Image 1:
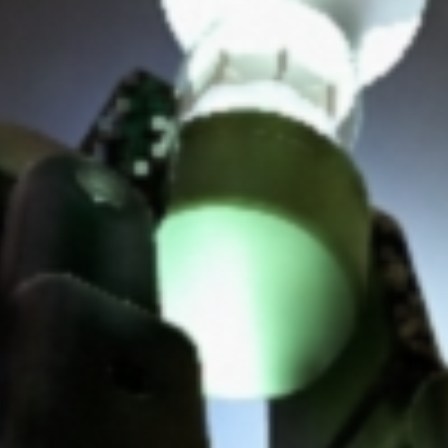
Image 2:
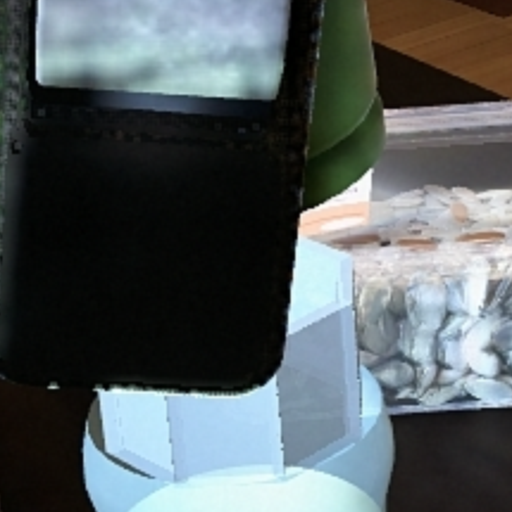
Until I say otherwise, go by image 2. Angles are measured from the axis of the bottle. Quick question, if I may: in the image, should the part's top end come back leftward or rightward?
It should come back 5° rightward.
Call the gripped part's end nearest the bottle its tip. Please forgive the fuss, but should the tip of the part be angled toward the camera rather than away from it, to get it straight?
Yes
